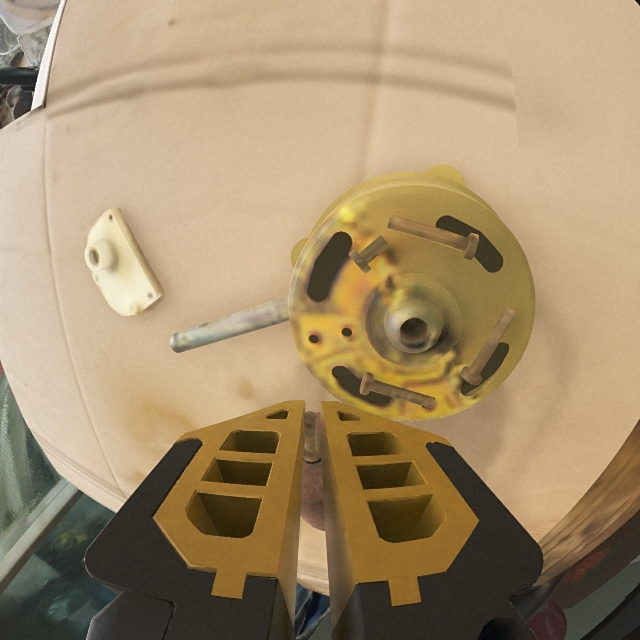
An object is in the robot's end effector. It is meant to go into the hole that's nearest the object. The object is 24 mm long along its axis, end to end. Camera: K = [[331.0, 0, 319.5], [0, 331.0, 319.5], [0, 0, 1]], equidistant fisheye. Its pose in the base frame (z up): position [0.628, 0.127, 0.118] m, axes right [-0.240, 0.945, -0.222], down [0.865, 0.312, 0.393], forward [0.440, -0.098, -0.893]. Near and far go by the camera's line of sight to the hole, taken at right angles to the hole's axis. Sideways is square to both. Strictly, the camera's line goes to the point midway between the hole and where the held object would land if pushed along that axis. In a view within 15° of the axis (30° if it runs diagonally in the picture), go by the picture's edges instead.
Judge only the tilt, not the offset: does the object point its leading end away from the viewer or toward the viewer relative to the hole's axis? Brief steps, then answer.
Leading end at (311, 453)
20 mm back along its center line: (310, 423)
If it were straight, that would be at (292, 419)
The difference has a component of 9.6 px toward the viewer
At about 2.66 px/mm, that's 9.6 / 2.66 = 3.6 mm
Its rear end leans asin(3.6 / 20) = 10° that way, so its leading end points away from the viewer
=> away
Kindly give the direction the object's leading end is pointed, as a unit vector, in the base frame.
[0.94, 0.17, -0.29]
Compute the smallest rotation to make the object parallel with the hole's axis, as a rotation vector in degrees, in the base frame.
[5, 0, 15]
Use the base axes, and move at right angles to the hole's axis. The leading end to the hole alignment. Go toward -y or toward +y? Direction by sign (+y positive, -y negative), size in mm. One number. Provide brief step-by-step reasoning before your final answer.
Move to the right ≈ 0.6 mm, along [-0.50, 0.67, -0.55]
Move away from the viewer ≈ 2.7 mm, along [0.06, -0.61, -0.79]
y: 0.6 × 0.67 + 2.7 × -0.61 = -1.2 mm
=> -1.2
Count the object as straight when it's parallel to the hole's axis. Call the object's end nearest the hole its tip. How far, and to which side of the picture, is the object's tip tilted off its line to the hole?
11° to the left
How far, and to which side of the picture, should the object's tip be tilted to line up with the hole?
11° to the right
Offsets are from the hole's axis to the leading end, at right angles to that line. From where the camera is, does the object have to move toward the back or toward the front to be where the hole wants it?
back
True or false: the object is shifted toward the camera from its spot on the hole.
True
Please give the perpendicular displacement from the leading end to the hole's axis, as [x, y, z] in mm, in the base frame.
[-0.1, -1.3, -2.4]
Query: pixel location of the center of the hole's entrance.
(313, 453)
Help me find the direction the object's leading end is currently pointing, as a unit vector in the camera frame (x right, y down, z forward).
[0.00, 0.75, 0.66]
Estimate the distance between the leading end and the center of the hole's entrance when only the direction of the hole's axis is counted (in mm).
4.8 mm
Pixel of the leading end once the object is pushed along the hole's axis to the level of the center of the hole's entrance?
(315, 460)
